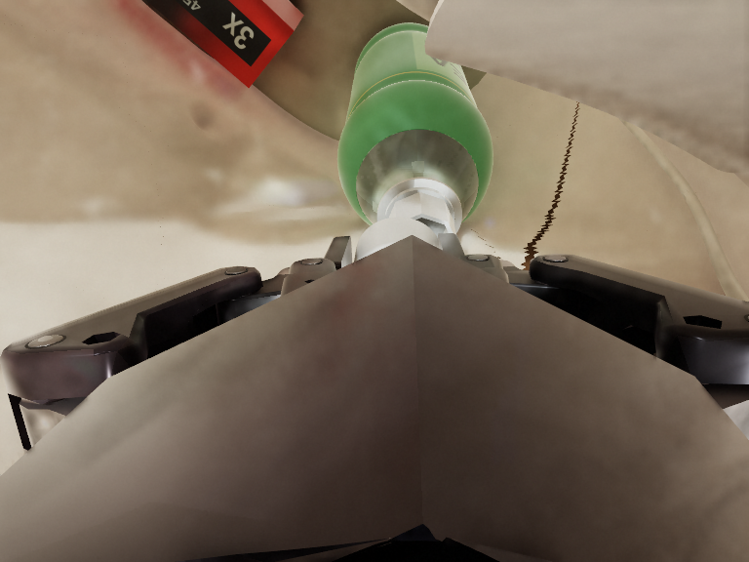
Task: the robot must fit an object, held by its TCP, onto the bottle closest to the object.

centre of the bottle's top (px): (421,244)
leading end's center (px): (398,256)
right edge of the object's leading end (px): (442,254)
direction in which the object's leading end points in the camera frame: [0.05, -0.55, 0.84]
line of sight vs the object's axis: 30.5 degrees
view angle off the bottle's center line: 33.4 degrees
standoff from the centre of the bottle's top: 0.0037 m
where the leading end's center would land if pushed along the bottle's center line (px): (398,250)
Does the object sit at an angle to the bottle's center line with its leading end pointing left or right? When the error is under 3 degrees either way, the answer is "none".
none
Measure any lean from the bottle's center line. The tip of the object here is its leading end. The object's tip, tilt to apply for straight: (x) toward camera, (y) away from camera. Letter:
x
